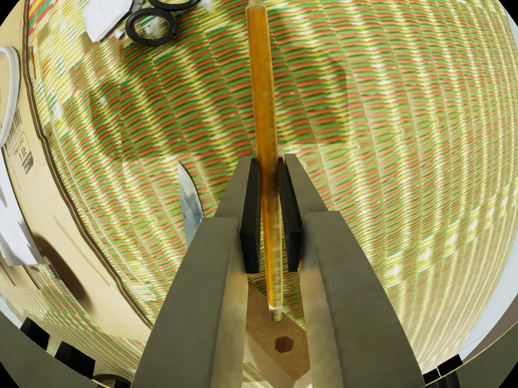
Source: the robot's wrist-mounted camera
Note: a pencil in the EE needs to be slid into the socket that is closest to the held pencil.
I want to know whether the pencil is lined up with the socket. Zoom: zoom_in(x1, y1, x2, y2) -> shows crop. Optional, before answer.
zoom_in(210, 260, 320, 370)
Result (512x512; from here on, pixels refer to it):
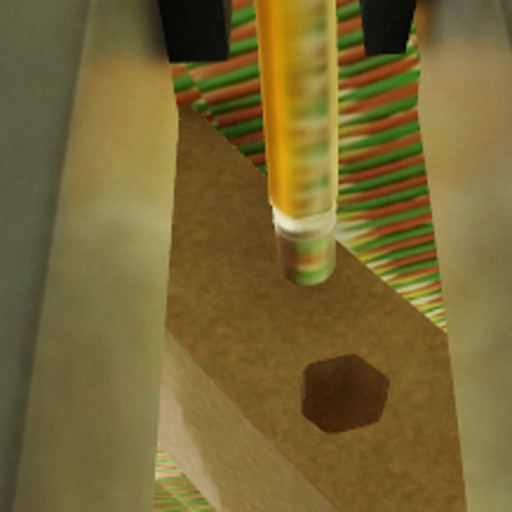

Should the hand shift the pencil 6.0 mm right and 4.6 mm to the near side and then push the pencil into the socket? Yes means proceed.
No. Tilt the pencil's back end 3° right, pivoting on its leading end. Then make that move, and push it straight in.
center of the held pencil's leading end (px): (307, 268)
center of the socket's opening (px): (341, 393)
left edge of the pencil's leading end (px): (279, 267)
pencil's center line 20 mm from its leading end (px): (302, 160)
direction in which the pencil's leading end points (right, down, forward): [0.07, 0.94, 0.32]
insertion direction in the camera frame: [0.02, 0.94, 0.35]
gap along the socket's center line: 23.3 mm
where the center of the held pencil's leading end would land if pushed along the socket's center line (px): (300, 362)
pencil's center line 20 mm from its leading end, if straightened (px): (313, 162)
